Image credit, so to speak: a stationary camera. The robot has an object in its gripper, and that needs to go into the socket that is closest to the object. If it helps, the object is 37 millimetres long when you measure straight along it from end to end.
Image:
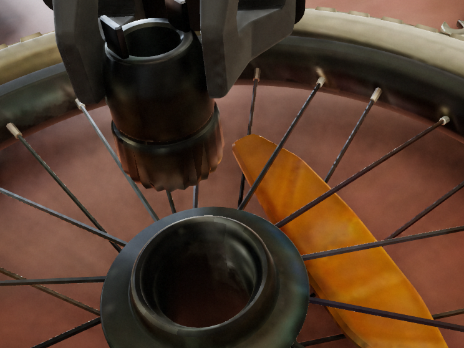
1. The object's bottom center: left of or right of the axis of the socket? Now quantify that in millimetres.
1.0 mm left

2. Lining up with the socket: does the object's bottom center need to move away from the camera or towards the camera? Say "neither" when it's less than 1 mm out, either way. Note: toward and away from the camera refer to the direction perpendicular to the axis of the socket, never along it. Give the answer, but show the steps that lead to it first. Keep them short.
Bottom at (174, 158), socket at (201, 268)
Gap along the axis ≈ 33.5 mm
Pushed straight in, it lands at (192, 243)
Its miss has a component of 26.4 px away from the camera
Scale that way ≈ 2.96 px/mm
Offset = 26.4 / 2.96 = 8.9 mm
Answer: towards
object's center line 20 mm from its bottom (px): (159, 87)
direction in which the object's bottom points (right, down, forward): [0.03, 0.69, 0.72]
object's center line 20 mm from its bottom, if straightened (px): (158, 88)
